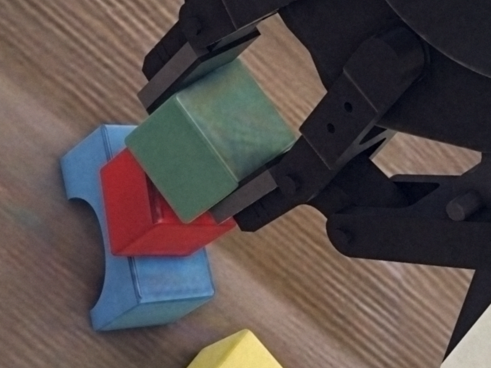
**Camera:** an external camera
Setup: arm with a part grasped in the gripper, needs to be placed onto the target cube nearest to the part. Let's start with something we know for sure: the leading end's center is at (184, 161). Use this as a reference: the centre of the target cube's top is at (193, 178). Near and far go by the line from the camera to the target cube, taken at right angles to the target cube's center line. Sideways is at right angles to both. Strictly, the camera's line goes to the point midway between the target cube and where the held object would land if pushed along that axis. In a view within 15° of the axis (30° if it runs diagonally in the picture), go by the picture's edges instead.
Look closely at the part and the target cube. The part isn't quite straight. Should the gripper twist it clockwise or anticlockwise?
clockwise
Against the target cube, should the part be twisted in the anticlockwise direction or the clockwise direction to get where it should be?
clockwise
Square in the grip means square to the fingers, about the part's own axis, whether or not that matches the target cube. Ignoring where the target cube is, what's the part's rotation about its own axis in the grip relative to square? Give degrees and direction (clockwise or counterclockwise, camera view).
6° counterclockwise
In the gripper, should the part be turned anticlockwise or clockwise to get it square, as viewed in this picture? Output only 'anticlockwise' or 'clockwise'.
clockwise
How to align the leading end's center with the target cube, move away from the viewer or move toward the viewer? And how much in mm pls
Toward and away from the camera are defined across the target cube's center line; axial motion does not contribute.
away, 4.6 mm
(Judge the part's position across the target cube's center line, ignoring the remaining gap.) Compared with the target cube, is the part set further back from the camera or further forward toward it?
Further forward
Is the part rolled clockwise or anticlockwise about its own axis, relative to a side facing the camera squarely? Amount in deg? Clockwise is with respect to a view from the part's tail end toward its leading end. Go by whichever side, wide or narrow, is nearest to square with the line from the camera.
clockwise, 2°
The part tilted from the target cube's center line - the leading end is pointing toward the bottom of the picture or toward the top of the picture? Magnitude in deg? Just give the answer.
down, 1°
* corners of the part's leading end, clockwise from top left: (119, 139), (184, 98), (244, 181), (183, 227)
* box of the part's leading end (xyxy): [119, 98, 244, 227]
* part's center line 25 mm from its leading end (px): (230, 125)
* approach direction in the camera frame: [-0.58, 0.36, 0.73]
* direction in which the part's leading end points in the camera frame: [-0.58, 0.38, 0.72]
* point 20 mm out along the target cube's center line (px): (230, 152)
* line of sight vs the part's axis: 41°
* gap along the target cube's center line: 6.5 mm
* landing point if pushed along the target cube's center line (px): (172, 169)
